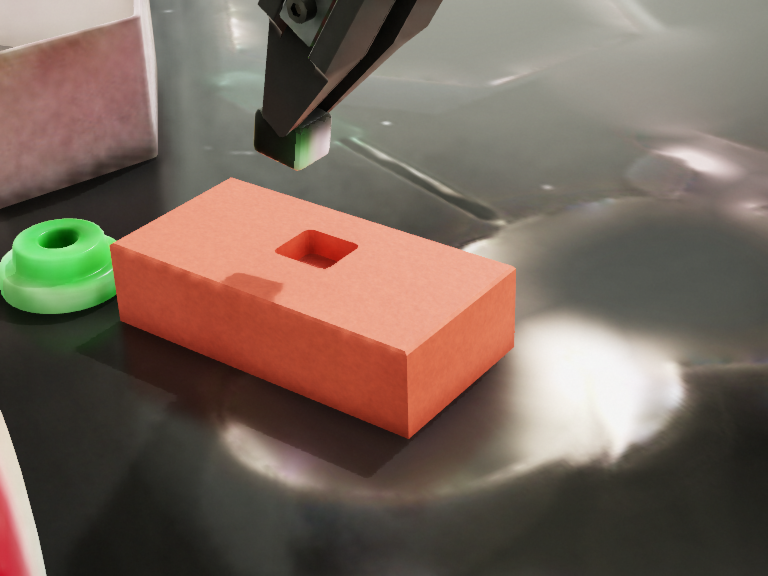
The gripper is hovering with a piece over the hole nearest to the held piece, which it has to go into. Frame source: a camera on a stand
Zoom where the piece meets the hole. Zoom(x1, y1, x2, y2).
zoom(190, 100, 420, 330)
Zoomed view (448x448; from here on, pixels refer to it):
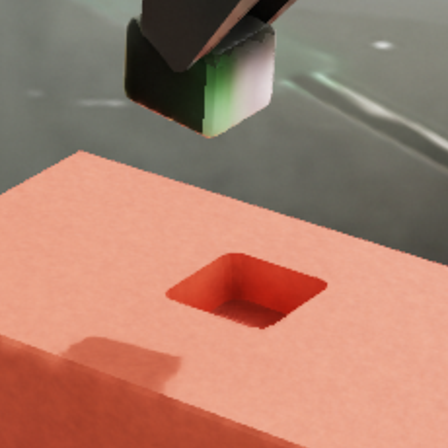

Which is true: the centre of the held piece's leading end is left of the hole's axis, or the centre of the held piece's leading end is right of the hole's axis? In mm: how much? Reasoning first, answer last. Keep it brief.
Lower end at (197, 103), hole at (246, 289)
Gap along the axis ≈ 25.5 mm
Pushed straight in, it lands at (210, 296)
Its miss has a component of 36.6 px left
Scale that way ≈ 8.29 px/mm
Offset = 36.6 / 8.29 = 4.4 mm
So: left, 4.4 mm

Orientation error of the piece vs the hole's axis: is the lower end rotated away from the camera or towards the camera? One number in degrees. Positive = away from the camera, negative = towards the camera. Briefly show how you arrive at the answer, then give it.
If it were straight, the piece would be seen about 65° from end-on
It's seen about 58° from end-on
Its rear end leans 65 - 58 = 7° towards the camera, so its lower end points away from the camera
So: 7

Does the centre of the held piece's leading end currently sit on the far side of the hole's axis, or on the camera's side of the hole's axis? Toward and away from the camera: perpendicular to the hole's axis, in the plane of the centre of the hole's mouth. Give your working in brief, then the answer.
Lower end at (197, 103), hole at (246, 289)
Gap along the axis ≈ 25.5 mm
Pushed straight in, it lands at (210, 296)
Its miss has a component of 4.9 px towards the camera
Scale that way ≈ 3.99 px/mm
Offset = 4.9 / 3.99 = 1.2 mm
So: camera's side

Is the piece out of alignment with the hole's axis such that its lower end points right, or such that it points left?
left

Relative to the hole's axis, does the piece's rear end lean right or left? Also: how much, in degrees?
right, 6 deg

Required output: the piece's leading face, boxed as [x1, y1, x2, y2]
[117, 62, 276, 146]

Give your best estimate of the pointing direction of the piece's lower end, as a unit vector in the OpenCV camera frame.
[-0.09, 0.79, 0.60]

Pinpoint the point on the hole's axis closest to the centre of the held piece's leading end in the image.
(235, 96)

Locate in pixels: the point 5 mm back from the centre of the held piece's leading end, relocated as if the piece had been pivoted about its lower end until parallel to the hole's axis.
(194, 63)
